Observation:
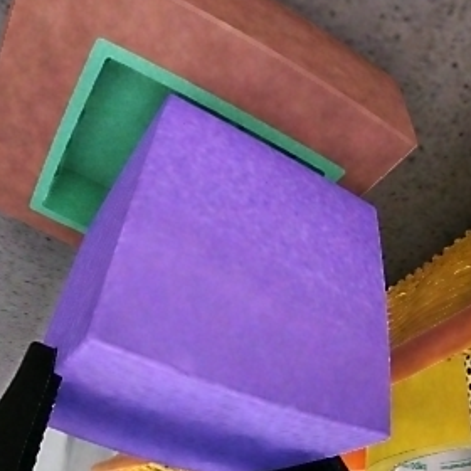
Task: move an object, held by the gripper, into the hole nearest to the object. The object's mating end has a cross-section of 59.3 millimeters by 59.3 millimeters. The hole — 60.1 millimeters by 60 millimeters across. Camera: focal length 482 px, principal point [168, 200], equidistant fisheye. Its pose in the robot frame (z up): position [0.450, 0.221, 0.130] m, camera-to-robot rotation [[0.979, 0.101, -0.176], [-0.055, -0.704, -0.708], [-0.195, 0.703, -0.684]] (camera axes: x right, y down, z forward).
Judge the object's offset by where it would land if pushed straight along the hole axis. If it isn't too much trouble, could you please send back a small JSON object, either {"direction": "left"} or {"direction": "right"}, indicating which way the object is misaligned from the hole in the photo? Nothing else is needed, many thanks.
{"direction": "right"}

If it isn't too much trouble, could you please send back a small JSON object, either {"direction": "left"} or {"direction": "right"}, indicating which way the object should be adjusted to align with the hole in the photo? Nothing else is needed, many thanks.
{"direction": "left"}

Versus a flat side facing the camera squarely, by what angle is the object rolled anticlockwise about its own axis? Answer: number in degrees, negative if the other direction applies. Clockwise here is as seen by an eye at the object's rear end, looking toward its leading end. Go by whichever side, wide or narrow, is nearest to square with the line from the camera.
-24

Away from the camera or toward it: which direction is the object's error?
Away from the camera.

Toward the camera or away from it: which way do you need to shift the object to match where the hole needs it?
Toward

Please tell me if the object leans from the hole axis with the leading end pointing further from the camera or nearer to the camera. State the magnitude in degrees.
1° nearer

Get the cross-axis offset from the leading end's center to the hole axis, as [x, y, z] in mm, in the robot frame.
[-14.6, 5.4, 0.0]

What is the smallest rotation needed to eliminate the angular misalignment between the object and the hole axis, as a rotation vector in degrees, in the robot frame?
[-1, 0, 0]

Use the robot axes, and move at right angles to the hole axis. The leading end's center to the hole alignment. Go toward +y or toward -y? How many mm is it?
5.4 mm +y

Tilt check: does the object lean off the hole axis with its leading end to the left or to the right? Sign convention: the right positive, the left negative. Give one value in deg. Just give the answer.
0

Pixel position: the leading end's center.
[219, 220]

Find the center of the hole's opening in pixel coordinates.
[168, 191]

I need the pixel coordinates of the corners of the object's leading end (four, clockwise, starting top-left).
[169, 90], [376, 205], [250, 304], [86, 231]

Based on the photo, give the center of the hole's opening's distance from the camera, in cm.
13.1 cm

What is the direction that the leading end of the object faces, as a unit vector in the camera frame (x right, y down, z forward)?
[0.19, -0.71, 0.68]

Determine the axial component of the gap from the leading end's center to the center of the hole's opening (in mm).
3.6

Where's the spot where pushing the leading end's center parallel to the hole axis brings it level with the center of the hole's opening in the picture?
[221, 210]
